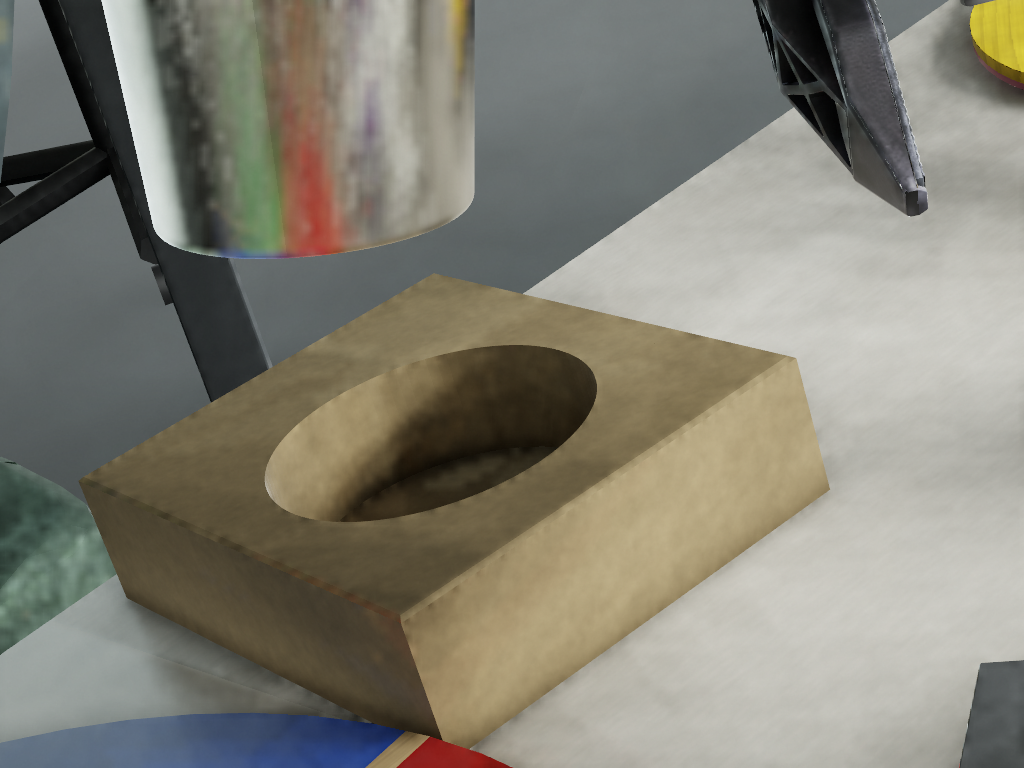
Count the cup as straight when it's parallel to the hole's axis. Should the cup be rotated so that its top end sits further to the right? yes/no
no

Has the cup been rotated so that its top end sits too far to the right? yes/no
yes

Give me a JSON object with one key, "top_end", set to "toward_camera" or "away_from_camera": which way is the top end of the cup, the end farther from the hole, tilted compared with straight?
{"top_end": "away_from_camera"}

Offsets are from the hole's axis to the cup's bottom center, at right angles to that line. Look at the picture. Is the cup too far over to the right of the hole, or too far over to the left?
left

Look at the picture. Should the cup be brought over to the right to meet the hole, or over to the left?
right

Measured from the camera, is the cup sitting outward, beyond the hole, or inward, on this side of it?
Inward

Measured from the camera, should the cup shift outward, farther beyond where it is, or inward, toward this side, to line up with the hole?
Outward
